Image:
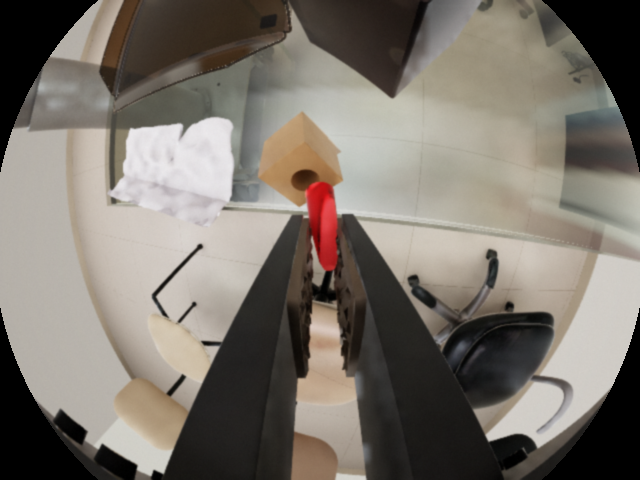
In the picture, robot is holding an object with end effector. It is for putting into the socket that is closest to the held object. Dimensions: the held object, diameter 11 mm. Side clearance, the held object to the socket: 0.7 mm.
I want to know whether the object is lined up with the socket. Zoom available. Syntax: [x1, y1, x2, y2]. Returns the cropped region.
[220, 140, 390, 310]
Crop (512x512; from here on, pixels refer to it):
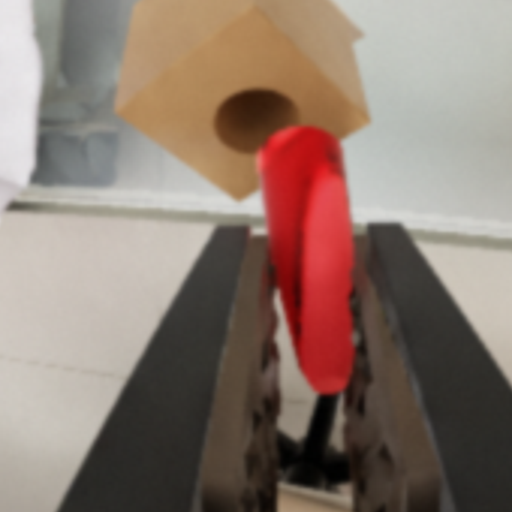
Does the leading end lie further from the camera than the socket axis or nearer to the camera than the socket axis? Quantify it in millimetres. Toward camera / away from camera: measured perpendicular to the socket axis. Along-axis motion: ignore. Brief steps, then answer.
Leading end at (300, 159), socket at (257, 123)
Gap along the axis ≈ 10.8 mm
Pushed straight in, it lands at (294, 105)
Its miss has a component of 14.6 px nearer to the camera
Scale that way ≈ 5.43 px/mm
Offset = 14.6 / 5.43 = 2.7 mm
Answer: 2.7 mm nearer
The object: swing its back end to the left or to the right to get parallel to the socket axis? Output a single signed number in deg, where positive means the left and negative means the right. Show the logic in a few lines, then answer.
Leading end at (300, 159)
30 mm back along its center line: (327, 367)
If it were straight, that would be at (324, 369)
The difference has a component of 2.8 px to the right
At about 9.98 px/mm, that's 2.8 / 9.98 = 0.3 mm
Its back end leans asin(0.3 / 30) = 1° that way, so its leading end points to the left
Answer: 1
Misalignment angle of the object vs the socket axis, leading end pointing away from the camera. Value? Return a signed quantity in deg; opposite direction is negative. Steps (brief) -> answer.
Leading end at (300, 159)
30 mm back along its center line: (327, 367)
If it were straight, that would be at (324, 369)
The difference has a component of 2.2 px nearer to the camera
At about 4.69 px/mm, that's 2.2 / 4.69 = 0.5 mm
Its back end leans asin(0.5 / 30) = 1° that way, so its leading end points further from the camera
Answer: 1
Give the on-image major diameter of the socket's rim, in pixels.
89
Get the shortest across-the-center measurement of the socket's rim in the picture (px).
66
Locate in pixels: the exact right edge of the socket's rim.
(301, 119)
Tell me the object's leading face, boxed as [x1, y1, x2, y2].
[256, 126, 343, 189]
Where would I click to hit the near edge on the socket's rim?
(253, 88)
